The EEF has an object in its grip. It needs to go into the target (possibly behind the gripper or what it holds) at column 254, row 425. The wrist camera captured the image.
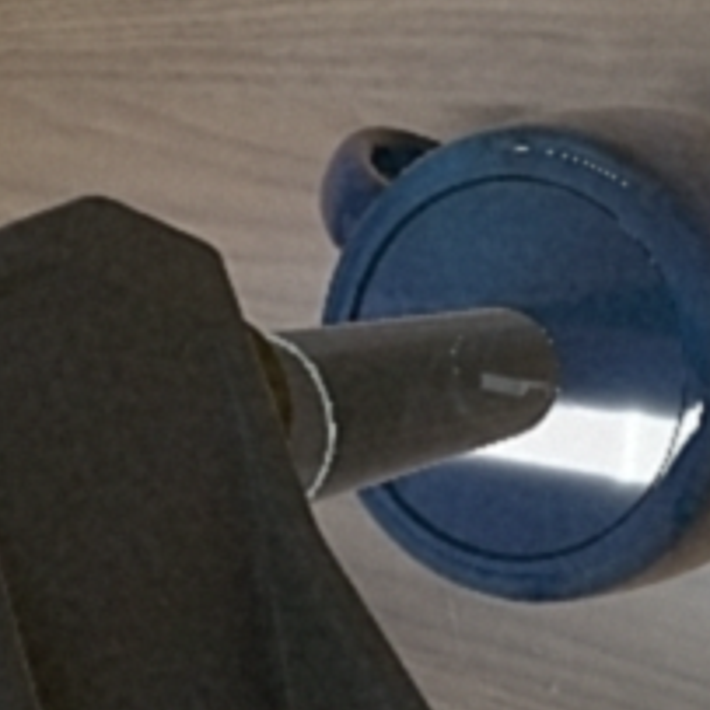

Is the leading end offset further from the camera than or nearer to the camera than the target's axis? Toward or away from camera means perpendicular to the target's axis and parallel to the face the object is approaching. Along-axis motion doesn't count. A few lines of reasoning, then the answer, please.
Leading end at [219, 405], target at [254, 425]
Gap along the axis ≈ 17.4 mm
Pushed straight in, it lands at [336, 384]
Its miss has a component of 87.2 px nearer to the camera
Scale that way ≈ 8.16 px/mm
Offset = 87.2 / 8.16 = 10.7 mm
=> Nearer
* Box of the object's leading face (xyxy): [150, 310, 296, 498]
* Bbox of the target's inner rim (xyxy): [188, 336, 328, 512]
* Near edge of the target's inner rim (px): [326, 412]
